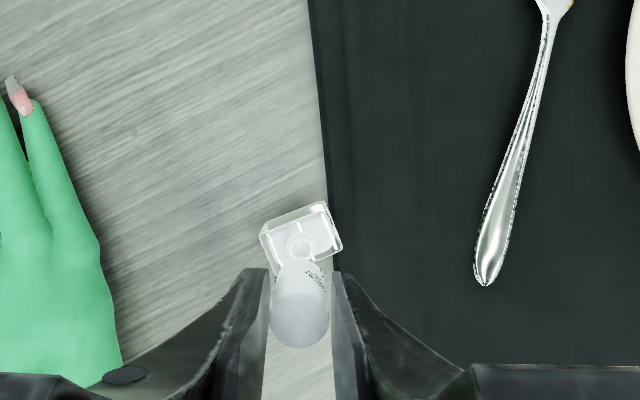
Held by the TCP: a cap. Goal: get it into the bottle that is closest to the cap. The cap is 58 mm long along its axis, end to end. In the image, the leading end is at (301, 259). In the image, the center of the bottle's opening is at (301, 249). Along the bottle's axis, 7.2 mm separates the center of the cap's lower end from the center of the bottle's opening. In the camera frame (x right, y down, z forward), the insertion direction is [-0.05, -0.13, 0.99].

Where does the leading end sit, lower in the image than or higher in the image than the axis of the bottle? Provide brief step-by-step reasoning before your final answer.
Leading end at (301, 259), bottle at (301, 249)
Gap along the axis ≈ 7.2 mm
Pushed straight in, it lands at (300, 254)
Its miss has a component of 4.9 px down in the image
Scale that way ≈ 2.47 px/mm
Offset = 4.9 / 2.47 = 2.0 mm
Answer: lower

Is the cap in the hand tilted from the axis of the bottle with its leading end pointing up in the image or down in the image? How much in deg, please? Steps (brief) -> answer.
Leading end at (301, 259)
50 mm back along its center line: (299, 309)
If it were straight, that would be at (301, 305)
The difference has a component of 4.3 px down in the image
At about 3.49 px/mm, that's 4.3 / 3.49 = 1.2 mm
Its rear end leans asin(1.2 / 50) = 1° that way, so its leading end points up in the image
Answer: up, 1°

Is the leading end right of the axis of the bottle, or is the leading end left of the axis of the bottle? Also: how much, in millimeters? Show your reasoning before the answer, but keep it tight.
Leading end at (301, 259), bottle at (301, 249)
Gap along the axis ≈ 7.2 mm
Pushed straight in, it lands at (300, 254)
Its miss has a component of 0.4 px left
Scale that way ≈ 2.53 px/mm
Offset = 0.4 / 2.53 = 0.2 mm
Answer: left, 0.2 mm

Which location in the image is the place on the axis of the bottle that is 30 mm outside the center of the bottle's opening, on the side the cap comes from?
(301, 270)
